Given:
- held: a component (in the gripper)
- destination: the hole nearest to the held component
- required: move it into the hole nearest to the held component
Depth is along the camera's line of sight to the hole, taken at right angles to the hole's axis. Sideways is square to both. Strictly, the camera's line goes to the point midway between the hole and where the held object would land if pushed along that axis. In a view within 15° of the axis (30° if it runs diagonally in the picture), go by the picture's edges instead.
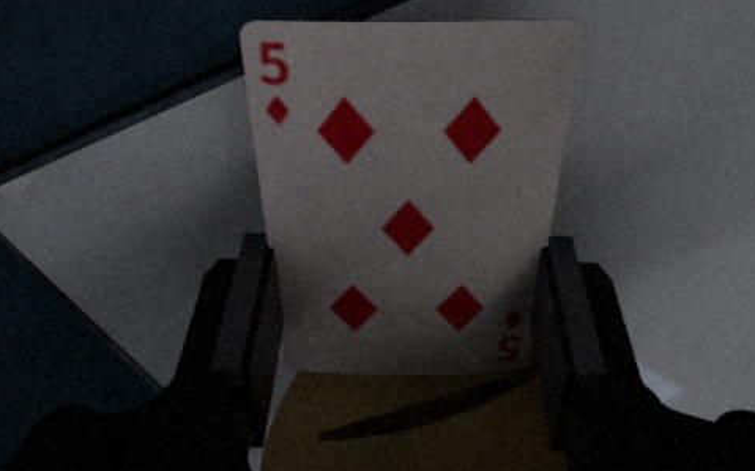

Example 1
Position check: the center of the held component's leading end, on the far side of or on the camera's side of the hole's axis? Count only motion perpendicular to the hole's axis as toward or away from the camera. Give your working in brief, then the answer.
Leading end at (406, 371), hole at (429, 411)
Gap along the axis ≈ 13.5 mm
Pushed straight in, it lands at (431, 404)
Its miss has a component of 4.1 px away from the camera
Scale that way ≈ 3.29 px/mm
Offset = 4.1 / 3.29 = 1.2 mm
Final answer: Far side

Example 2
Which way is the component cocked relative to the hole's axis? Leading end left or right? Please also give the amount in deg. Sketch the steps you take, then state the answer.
Leading end at (406, 371)
50 mm back along its center line: (408, 196)
If it were straight, that would be at (290, 220)
The difference has a component of 106.0 px right
At about 5.34 px/mm, that's 106.0 / 5.34 = 19.9 mm
Its tail end leans asin(19.9 / 50) = 23° that way, so its leading end points left
Final answer: 23 degrees left
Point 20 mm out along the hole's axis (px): (391, 361)
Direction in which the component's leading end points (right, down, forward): [0.00, 0.79, 0.61]
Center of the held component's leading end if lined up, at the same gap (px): (404, 378)
